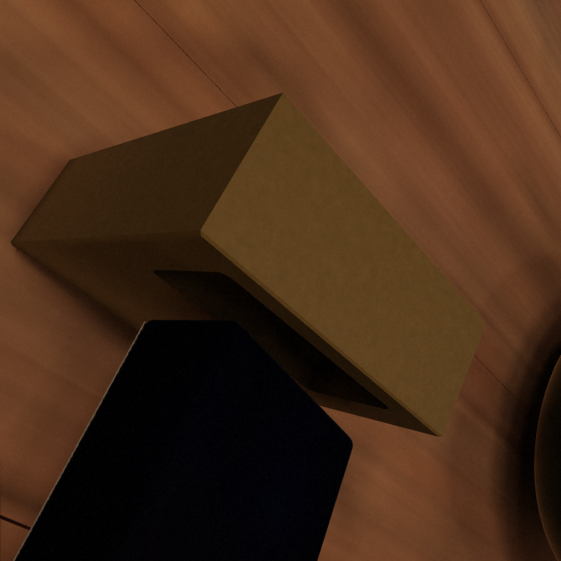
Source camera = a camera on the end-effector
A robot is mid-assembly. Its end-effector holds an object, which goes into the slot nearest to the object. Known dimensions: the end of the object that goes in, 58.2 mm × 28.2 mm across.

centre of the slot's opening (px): (274, 342)
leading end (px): (259, 381)
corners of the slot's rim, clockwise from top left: (149, 269), (223, 271), (392, 410), (309, 391)
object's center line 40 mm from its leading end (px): (190, 547)
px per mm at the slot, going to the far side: 1.1
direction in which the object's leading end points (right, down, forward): [0.35, -0.80, 0.48]
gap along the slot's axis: 7.5 mm
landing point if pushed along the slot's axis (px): (273, 354)
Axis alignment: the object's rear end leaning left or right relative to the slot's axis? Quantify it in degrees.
right, 4°
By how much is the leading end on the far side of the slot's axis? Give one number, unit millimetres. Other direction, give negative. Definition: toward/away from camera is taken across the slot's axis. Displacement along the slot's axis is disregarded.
10.6
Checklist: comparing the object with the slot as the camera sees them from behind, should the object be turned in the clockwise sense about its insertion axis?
No
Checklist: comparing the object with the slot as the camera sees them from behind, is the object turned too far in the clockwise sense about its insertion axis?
Yes
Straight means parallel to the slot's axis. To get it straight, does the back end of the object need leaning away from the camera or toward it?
Away from the camera
